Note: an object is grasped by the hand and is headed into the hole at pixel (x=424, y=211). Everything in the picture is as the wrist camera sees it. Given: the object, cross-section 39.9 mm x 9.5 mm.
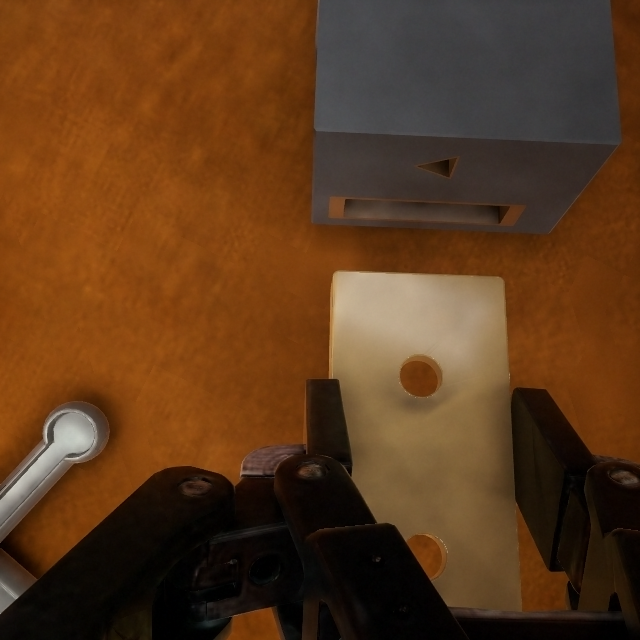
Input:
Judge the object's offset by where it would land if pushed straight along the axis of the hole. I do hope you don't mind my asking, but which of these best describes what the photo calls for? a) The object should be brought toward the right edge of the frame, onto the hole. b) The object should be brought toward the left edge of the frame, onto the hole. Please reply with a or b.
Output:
a
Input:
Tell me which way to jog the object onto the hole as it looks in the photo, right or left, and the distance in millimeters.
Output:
Right, 2.1 millimeters
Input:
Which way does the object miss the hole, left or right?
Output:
left
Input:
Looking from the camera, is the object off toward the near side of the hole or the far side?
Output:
Near side
